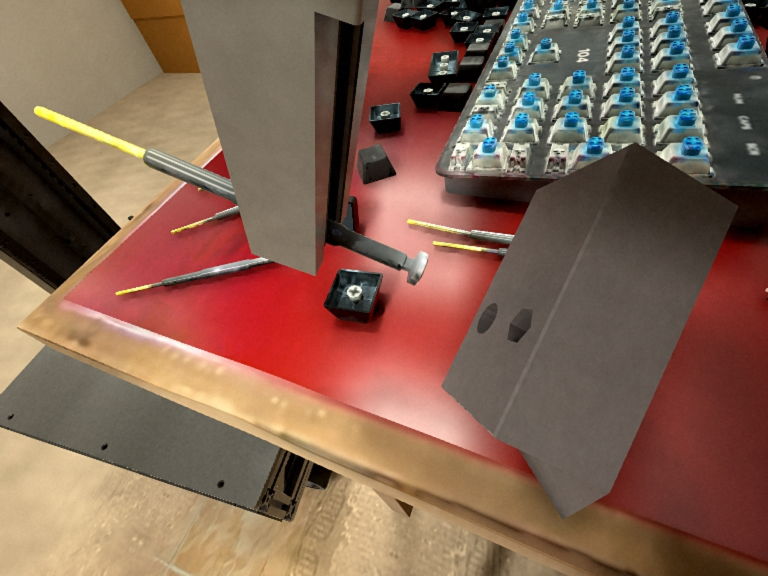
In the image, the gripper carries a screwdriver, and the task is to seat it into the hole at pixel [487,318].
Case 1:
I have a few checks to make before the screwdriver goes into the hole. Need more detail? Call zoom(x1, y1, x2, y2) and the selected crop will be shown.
zoom(300, 120, 620, 440)
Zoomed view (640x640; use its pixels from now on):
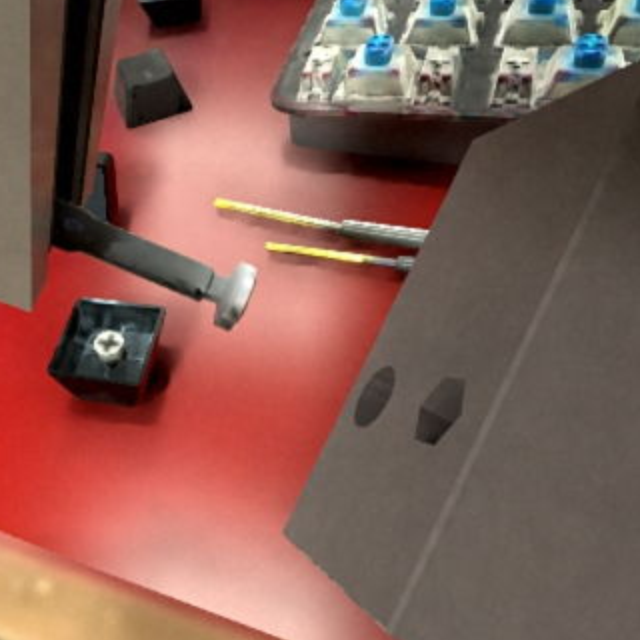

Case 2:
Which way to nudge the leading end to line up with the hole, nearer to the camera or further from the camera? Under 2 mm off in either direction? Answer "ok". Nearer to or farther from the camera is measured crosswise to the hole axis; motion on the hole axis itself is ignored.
Further

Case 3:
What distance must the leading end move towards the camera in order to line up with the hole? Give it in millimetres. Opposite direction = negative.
-5.4

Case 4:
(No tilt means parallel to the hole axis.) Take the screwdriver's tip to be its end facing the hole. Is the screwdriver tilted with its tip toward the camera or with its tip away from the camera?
It's tilted 2° with its tip toward the camera.

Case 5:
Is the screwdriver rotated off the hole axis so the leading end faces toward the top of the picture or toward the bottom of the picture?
Up

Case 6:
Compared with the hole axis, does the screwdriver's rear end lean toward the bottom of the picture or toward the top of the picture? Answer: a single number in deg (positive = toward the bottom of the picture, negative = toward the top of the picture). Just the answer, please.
5
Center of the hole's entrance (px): (374, 396)
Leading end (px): (245, 300)
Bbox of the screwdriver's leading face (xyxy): [231, 268, 259, 332]
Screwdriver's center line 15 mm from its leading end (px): (109, 244)
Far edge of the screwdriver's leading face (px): (240, 299)
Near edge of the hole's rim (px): (387, 404)
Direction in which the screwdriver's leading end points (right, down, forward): [0.92, 0.38, 0.07]
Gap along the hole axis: 19.3 mm
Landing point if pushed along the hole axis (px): (404, 384)
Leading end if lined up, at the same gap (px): (225, 318)
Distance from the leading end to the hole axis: 6.0 mm
